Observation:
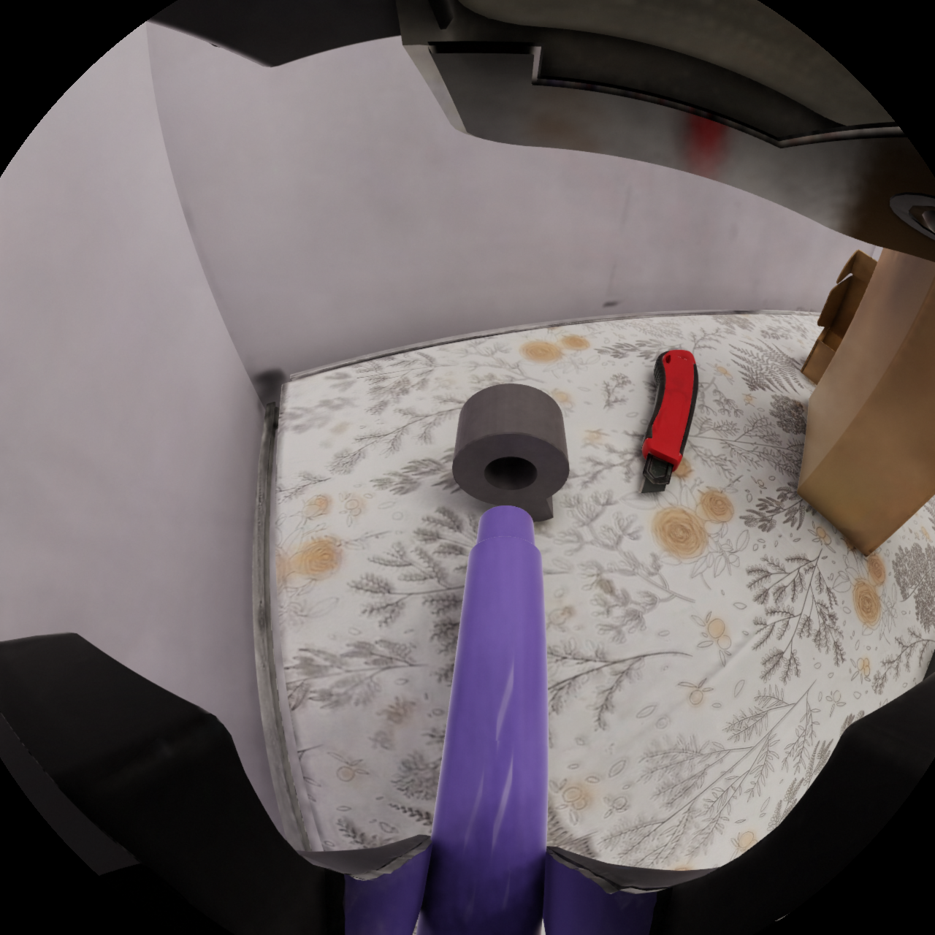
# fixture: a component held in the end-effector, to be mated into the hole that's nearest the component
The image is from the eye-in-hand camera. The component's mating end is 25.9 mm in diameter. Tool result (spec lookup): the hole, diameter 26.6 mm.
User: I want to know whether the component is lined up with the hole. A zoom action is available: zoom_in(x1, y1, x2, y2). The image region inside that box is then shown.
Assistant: zoom_in(250, 360, 630, 740)
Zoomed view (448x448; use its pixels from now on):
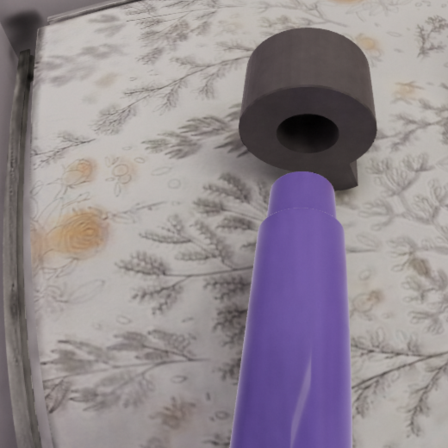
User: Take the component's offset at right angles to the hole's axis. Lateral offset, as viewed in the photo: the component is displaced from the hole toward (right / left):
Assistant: Left
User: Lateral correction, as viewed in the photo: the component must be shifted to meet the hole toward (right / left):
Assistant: Right
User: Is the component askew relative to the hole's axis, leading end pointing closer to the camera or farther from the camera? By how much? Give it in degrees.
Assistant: farther, 10.8°
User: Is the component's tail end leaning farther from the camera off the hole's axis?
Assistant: no
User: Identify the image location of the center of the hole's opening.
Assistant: (307, 134)
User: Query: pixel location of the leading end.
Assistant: (302, 192)
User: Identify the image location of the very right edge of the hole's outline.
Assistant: (339, 135)
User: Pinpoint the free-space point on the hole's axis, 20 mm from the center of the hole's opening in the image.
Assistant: (307, 174)
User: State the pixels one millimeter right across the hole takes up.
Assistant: 2.4
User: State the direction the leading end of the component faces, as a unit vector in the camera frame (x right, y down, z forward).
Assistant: [0.09, -0.64, 0.76]
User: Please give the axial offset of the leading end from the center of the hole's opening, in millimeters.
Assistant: 28 mm
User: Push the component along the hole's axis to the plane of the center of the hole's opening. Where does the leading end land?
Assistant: (303, 135)
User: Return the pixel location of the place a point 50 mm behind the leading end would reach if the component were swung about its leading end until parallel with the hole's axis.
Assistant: (297, 319)
